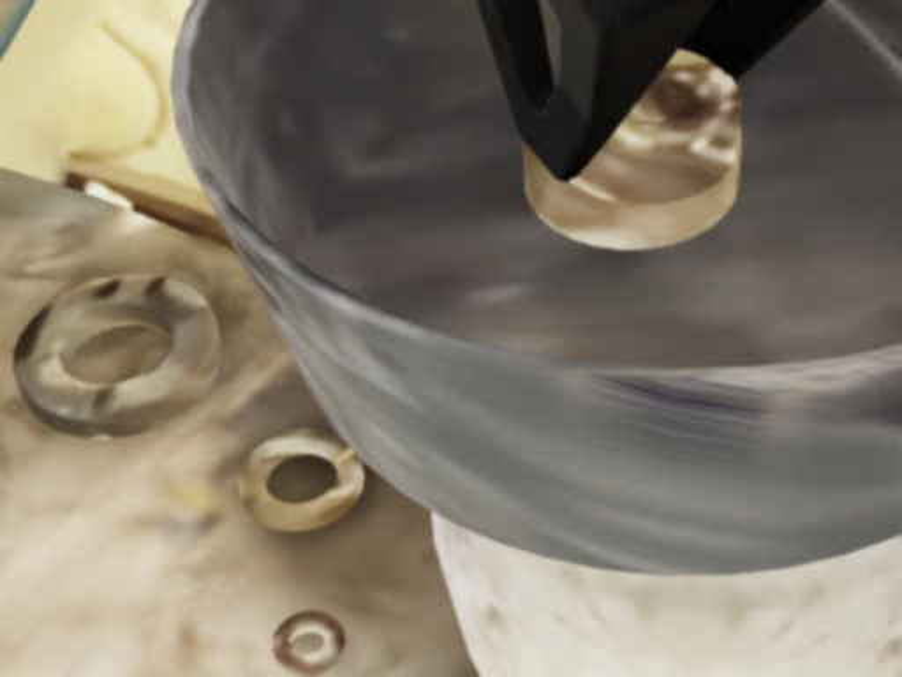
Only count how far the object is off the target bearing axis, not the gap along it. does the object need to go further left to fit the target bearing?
yes
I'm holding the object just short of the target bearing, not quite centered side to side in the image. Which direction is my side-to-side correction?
Leftward.
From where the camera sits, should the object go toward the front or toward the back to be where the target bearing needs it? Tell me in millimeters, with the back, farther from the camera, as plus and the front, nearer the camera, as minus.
+3 mm
